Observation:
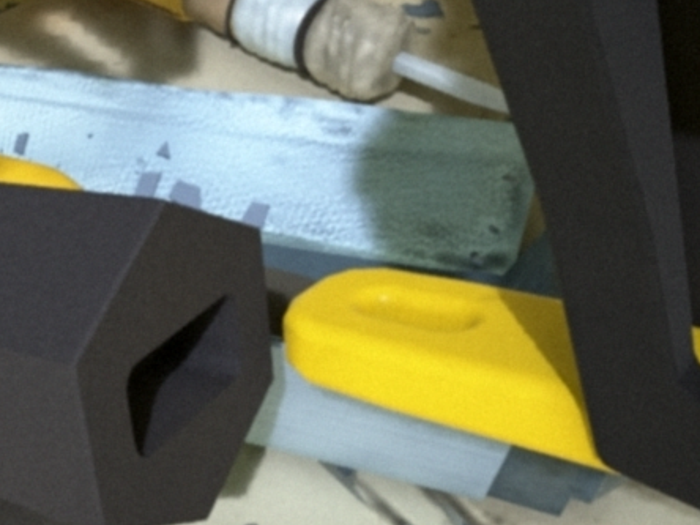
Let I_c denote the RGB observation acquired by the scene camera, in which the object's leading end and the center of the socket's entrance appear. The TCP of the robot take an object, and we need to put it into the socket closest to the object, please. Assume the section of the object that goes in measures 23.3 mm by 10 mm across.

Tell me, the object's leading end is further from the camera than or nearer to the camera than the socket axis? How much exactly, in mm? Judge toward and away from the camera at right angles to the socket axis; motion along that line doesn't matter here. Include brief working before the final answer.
Leading end at [306, 313], socket at [188, 373]
Gap along the axis ≈ 9.5 mm
Pushed straight in, it lands at [251, 304]
Its miss has a component of 47.3 px further from the camera
Scale that way ≈ 3.41 px/mm
Offset = 47.3 / 3.41 = 13.9 mm
Final answer: 13.9 mm further
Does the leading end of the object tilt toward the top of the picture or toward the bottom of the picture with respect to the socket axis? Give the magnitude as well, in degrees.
3 degrees up
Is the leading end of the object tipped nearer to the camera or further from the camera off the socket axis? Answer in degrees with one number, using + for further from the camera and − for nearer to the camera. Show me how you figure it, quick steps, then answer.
If it were straight, the object would be seen about 64° from end-on
It's seen about 59° from end-on
Its back end leans 64 - 59 = 5° nearer to the camera, so its leading end points further from the camera
Final answer: 5
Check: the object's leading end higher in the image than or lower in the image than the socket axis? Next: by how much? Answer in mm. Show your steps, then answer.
Leading end at [306, 313], socket at [188, 373]
Gap along the axis ≈ 9.5 mm
Pushed straight in, it lands at [251, 304]
Its miss has a component of 80.1 px toward the top of the picture
Scale that way ≈ 6.64 px/mm
Offset = 80.1 / 6.64 = 12.1 mm
Final answer: 12.1 mm higher
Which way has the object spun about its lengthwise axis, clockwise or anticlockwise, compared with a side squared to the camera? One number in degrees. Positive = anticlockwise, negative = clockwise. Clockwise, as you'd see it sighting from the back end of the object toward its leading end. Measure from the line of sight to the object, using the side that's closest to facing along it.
32
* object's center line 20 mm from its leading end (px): [432, 344]
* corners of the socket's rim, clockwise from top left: [123, 373], [234, 286], [243, 372], [138, 467]
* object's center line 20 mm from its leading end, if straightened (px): [439, 336]
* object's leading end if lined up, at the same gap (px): [245, 386]
